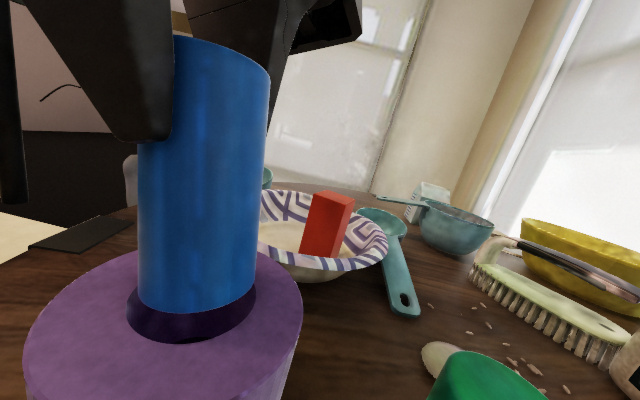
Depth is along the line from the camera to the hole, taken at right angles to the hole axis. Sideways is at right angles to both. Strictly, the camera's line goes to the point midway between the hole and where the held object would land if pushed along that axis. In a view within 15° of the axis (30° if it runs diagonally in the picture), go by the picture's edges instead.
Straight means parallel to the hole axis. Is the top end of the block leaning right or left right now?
Left

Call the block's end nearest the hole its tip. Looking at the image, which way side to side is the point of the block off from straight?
Right

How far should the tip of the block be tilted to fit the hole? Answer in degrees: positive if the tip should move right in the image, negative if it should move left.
-5°

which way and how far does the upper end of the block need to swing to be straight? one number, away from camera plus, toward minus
-10°
